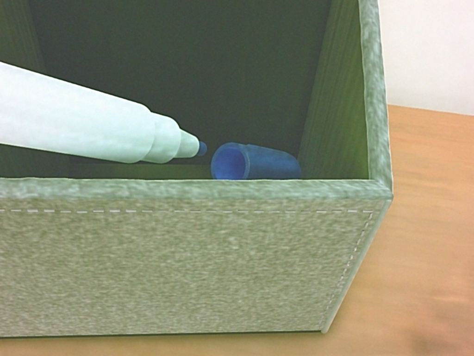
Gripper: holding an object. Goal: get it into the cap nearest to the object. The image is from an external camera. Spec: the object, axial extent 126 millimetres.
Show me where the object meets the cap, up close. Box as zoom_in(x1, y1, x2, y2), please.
zoom_in(140, 60, 320, 240)
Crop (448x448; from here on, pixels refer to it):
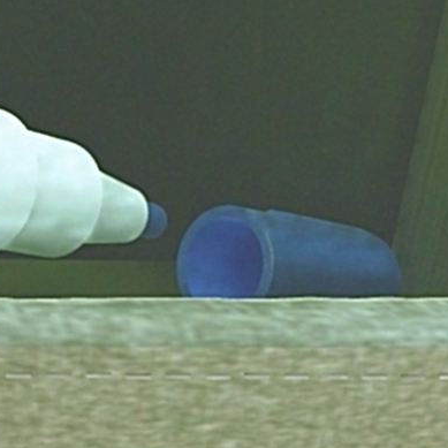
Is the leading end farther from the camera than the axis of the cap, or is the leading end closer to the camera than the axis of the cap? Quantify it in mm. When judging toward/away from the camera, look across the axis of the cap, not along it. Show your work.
Leading end at (157, 222), cap at (223, 264)
Gap along the axis ≈ 18.7 mm
Pushed straight in, it lands at (250, 236)
Its miss has a component of 23.0 px closer to the camera
Scale that way ≈ 6.49 px/mm
Offset = 23.0 / 6.49 = 3.5 mm
Final answer: closer, 3.5 mm
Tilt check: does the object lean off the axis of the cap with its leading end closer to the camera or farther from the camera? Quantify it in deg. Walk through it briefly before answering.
If it were straight, the object would be seen about 39° from end-on
It's seen about 37° from end-on
Its rear end leans 39 - 37 = 2° closer to the camera, so its leading end points farther from the camera
Final answer: farther, 2°
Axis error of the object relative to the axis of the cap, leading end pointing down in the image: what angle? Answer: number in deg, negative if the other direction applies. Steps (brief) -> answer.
Leading end at (157, 222)
20 mm back along its center line: (43, 196)
If it were straight, that would be at (35, 203)
The difference has a component of 8.2 px up in the image
At about 9.8 px/mm, that's 8.2 / 9.8 = 0.8 mm
Its rear end leans asin(0.8 / 20) = 2° that way, so its leading end points down in the image
Final answer: 2
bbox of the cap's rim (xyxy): [185, 216, 263, 312]
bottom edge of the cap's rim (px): (216, 313)
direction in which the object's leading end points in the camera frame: [0.53, 0.09, 0.84]
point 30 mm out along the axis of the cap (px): (62, 245)
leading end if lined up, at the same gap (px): (128, 253)
